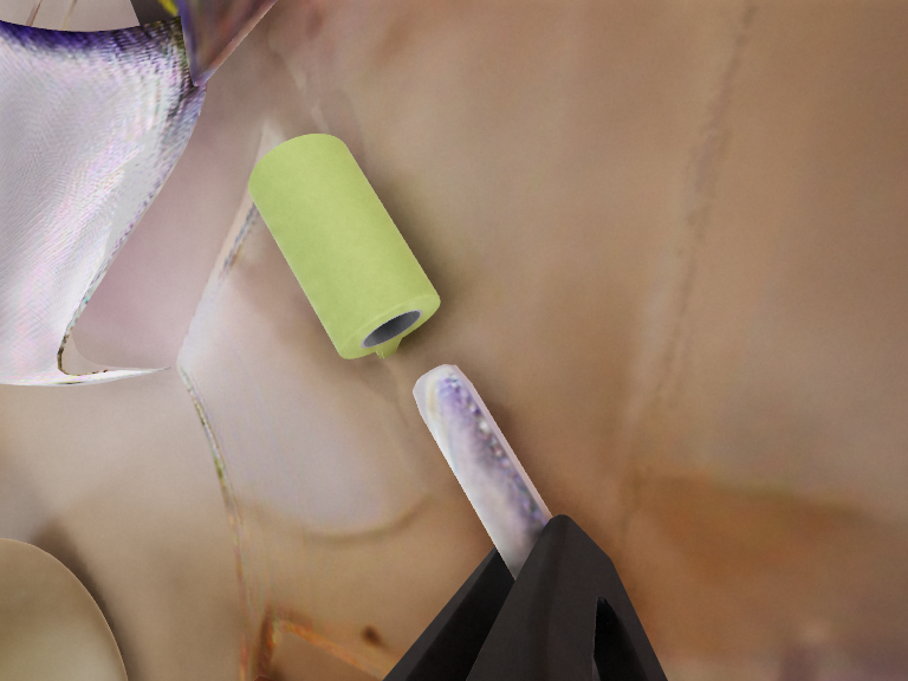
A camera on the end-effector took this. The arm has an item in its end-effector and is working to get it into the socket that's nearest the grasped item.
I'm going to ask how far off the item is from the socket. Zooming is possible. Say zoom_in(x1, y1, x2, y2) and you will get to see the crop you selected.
zoom_in(200, 160, 610, 570)
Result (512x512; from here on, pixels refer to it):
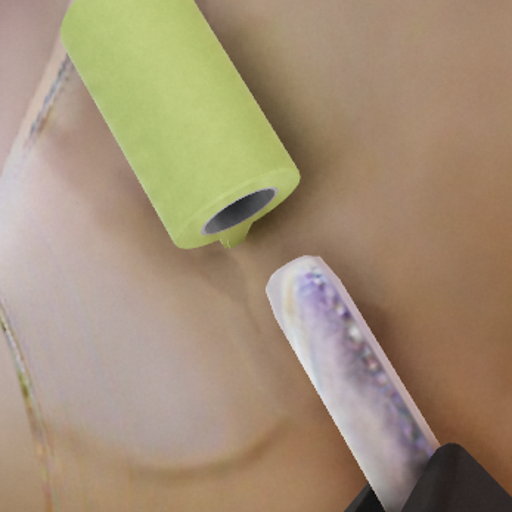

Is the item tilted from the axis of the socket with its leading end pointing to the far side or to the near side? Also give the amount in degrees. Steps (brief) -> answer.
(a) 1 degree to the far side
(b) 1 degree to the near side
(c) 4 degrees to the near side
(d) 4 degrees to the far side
If it were straight, the item would be seen about 82° from end-on
It's seen about 78° from end-on
Its back end leans 82 - 78 = 4° to the near side, so its leading end points to the far side
Answer: d
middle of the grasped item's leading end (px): (289, 267)
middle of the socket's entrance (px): (240, 211)
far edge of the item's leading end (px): (292, 272)
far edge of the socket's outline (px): (245, 219)
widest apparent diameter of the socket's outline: 81 px
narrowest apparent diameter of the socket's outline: 20 px
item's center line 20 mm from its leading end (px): (355, 379)
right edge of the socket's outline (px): (274, 191)
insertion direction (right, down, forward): [-0.51, -0.84, 0.17]
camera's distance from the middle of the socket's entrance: 10.3 cm
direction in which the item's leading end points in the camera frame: [-0.51, -0.83, 0.24]
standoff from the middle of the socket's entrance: 12.6 mm
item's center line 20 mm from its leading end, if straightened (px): (356, 379)
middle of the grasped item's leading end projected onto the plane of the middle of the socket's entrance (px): (249, 200)
